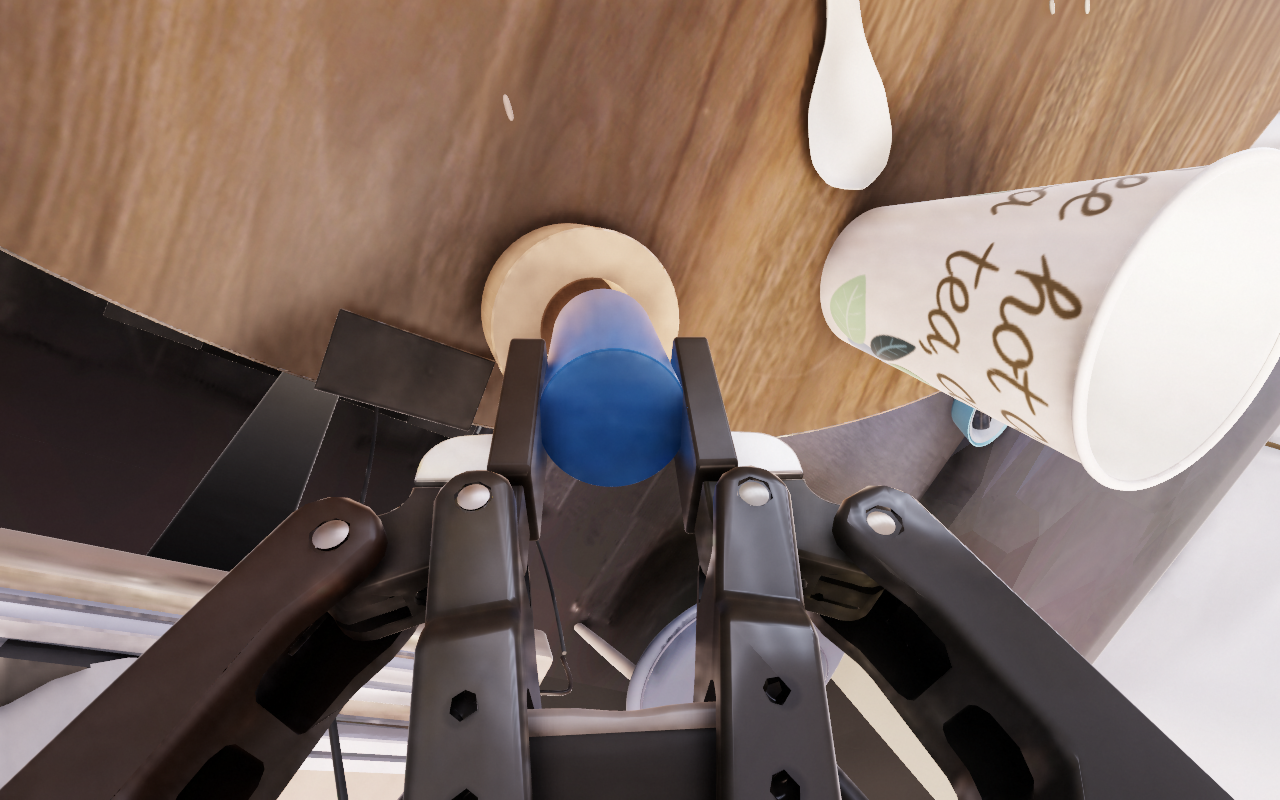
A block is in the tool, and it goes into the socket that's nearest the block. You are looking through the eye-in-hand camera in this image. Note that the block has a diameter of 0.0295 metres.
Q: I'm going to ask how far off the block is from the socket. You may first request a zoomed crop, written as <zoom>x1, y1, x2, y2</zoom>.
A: <zoom>480, 200, 790, 510</zoom>
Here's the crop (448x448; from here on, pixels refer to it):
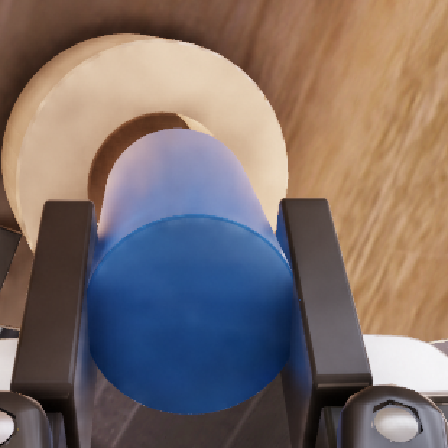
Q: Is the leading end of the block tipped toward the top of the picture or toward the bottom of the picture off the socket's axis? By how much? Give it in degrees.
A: 2° up
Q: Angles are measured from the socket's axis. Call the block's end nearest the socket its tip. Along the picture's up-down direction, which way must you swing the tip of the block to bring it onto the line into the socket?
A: Downward
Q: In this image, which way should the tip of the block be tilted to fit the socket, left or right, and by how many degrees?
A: Left, 16 degrees
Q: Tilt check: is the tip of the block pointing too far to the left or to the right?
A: right
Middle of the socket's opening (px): (160, 187)
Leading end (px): (178, 200)
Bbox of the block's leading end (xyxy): [105, 128, 249, 268]
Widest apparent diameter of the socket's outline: 148 px
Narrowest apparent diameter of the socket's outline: 139 px
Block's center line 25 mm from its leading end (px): (183, 239)
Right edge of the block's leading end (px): (250, 199)
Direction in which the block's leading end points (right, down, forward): [-0.10, -0.37, 0.92]
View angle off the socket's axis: 20°
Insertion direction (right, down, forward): [-0.36, -0.33, 0.87]
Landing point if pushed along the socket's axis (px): (161, 187)
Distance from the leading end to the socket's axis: 0.2 mm
